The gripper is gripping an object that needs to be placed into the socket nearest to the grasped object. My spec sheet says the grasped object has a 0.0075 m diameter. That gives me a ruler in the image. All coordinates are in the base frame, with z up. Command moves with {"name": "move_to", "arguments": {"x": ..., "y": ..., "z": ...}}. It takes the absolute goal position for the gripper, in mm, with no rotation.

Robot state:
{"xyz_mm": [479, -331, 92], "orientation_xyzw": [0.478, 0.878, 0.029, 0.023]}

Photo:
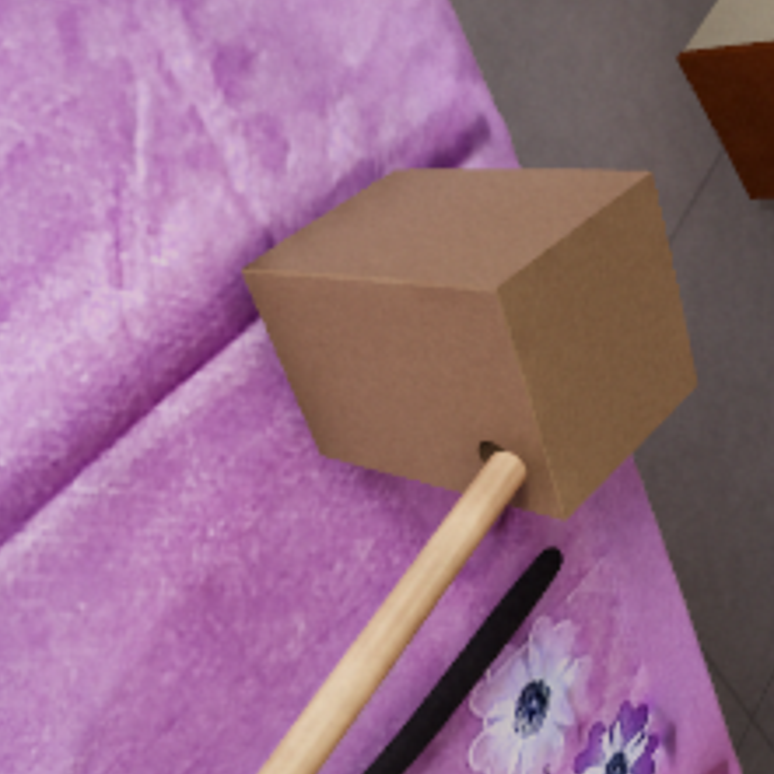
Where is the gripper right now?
[479, -331, 92]
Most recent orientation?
[0.478, 0.878, 0.029, 0.023]
